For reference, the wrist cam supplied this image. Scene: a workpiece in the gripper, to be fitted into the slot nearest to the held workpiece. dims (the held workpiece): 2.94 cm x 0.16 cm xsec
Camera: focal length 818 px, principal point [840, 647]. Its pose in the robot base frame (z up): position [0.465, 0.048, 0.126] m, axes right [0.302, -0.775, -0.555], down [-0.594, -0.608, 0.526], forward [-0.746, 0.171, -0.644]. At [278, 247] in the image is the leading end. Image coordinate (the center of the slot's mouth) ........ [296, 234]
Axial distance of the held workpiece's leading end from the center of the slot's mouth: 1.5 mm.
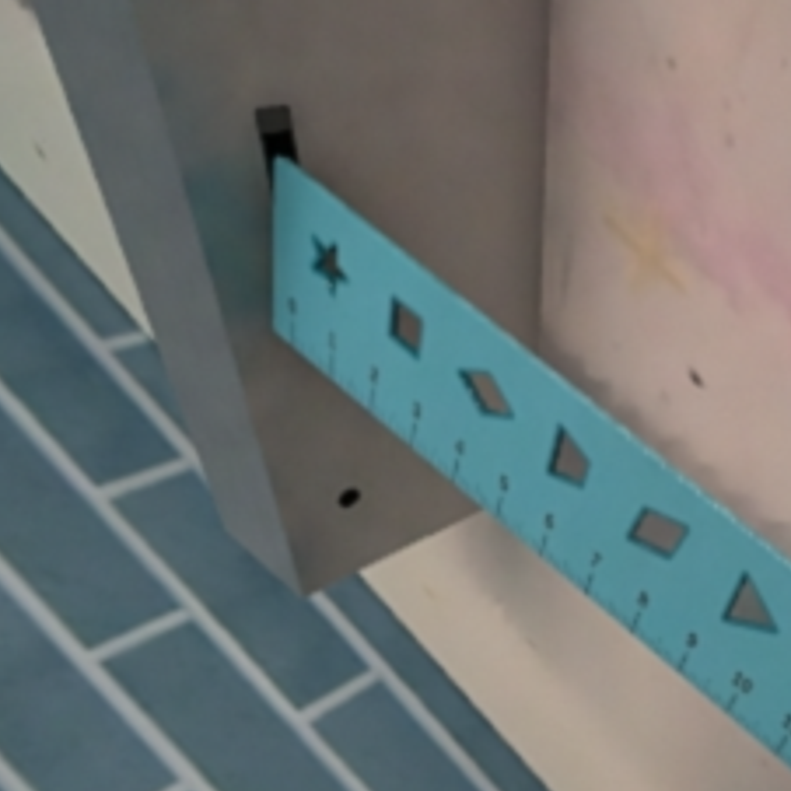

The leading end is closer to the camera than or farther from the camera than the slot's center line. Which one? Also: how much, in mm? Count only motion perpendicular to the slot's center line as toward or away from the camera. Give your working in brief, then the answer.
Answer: Leading end at [278, 247], slot at [296, 234]
Gap along the axis ≈ 1.5 mm
Pushed straight in, it lands at [272, 243]
Its miss has a component of 13.2 px closer to the camera
Scale that way ≈ 6.07 px/mm
Offset = 13.2 / 6.07 = 2.2 mm
Answer: Closer, 2.2 mm
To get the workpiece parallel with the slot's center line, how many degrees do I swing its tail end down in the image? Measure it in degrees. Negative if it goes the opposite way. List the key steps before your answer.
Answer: Leading end at [278, 247]
50 mm back along its center line: [493, 425]
If it were straight, that would be at [493, 419]
The difference has a component of 4.4 px down in the image
At about 6.53 px/mm, that's 4.4 / 6.53 = 0.7 mm
Its tail end leans asin(0.7 / 50) = 1° that way, so its leading end points up in the image
Answer: -1
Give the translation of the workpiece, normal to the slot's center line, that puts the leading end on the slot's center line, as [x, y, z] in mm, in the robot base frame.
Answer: [0.6, 0.0, -4.2]
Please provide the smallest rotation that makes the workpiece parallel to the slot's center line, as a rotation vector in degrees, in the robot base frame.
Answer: [0, 0, 1]
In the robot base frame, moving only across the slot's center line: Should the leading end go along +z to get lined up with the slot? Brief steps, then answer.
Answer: Move down in the image ≈ -3.6 mm, along [-0.63, 0.00, 0.78]
Move farther from the camera ≈ 2.2 mm, along [-0.78, 0.00, -0.63]
z: -3.6 × 0.78 + 2.2 × -0.63 = -4.2 mm
Answer: No
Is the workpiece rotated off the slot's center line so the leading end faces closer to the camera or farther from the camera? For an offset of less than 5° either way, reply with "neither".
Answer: neither
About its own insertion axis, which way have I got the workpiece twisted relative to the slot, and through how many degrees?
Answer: Clockwise, through 12 degrees.
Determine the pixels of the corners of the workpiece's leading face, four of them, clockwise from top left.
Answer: [273, 154], [284, 154], [281, 329], [272, 330]
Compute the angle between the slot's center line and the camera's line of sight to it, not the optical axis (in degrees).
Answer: 40°
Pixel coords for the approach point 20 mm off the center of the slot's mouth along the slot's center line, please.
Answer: [378, 298]
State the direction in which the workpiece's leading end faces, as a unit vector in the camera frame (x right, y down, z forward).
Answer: [-0.77, -0.62, 0.15]
